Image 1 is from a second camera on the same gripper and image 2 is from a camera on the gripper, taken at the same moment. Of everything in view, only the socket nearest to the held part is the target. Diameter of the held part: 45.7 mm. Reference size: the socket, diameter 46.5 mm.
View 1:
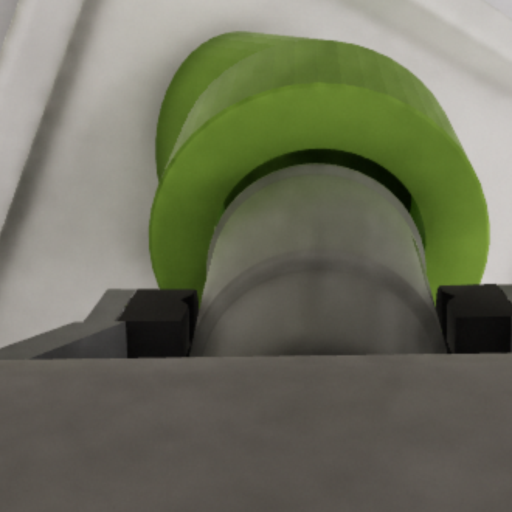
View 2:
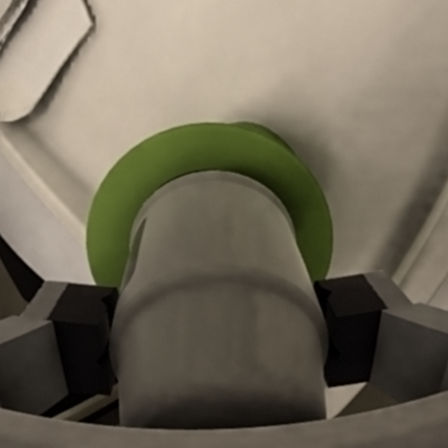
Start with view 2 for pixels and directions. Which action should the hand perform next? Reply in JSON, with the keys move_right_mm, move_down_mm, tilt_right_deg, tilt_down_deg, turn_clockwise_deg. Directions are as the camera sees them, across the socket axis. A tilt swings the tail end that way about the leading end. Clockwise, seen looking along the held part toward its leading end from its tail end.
{"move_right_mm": -0.8, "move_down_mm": 1.4, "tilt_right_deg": -1, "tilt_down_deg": -12, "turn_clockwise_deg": 0}
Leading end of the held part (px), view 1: [316, 268]
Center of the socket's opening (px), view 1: [319, 247]
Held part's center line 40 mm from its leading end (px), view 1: [317, 348]
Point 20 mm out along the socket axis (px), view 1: [321, 297]
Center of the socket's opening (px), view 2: [209, 246]
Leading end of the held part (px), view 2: [212, 247]
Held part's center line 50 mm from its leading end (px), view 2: [219, 359]
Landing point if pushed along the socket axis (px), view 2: [212, 242]
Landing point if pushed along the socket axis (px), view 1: [315, 252]
